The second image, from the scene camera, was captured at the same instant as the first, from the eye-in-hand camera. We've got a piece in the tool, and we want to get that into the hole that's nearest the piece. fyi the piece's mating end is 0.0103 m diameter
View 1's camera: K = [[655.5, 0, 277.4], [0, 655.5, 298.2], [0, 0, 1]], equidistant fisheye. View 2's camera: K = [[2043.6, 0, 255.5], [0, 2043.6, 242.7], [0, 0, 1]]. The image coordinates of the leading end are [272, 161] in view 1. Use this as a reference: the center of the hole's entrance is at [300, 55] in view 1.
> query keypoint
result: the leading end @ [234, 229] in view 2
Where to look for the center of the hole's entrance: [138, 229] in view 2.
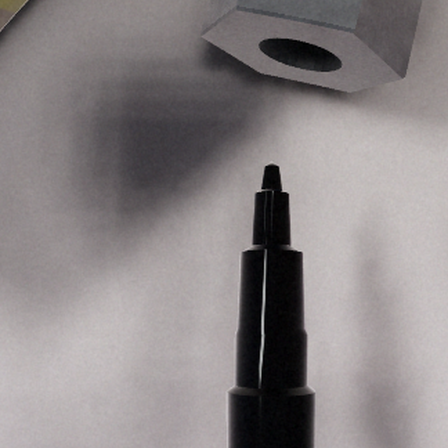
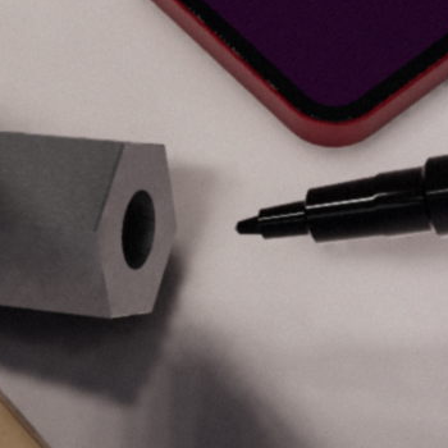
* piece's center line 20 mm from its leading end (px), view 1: [271, 284]
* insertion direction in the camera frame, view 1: [0.24, -0.97, -0.04]
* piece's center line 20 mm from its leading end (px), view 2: [341, 212]
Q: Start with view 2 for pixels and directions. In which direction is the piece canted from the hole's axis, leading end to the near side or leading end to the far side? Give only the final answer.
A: near side
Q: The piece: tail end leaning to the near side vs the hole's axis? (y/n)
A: no
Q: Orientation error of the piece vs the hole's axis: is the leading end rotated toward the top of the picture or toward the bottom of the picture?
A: down
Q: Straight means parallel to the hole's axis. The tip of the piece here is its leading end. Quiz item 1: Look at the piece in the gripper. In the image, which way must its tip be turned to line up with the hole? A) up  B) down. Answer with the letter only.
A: A
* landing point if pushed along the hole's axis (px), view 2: [133, 218]
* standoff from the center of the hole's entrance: 19.9 mm
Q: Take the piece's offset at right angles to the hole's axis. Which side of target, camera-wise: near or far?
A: Near.
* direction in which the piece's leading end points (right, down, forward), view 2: [-0.95, 0.15, 0.28]
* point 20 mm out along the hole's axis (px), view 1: [271, 165]
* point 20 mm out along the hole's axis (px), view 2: [239, 240]
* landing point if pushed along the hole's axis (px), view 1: [301, 48]
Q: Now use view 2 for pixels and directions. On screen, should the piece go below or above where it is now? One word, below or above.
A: below
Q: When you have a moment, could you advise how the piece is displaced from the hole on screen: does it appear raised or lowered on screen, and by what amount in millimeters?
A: Raised, 1.9 mm
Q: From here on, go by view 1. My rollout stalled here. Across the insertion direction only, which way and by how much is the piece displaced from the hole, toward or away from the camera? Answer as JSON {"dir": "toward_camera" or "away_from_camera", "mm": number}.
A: {"dir": "toward_camera", "mm": 3.6}
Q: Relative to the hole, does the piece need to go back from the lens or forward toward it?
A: Back from the lens, 3.6 mm.
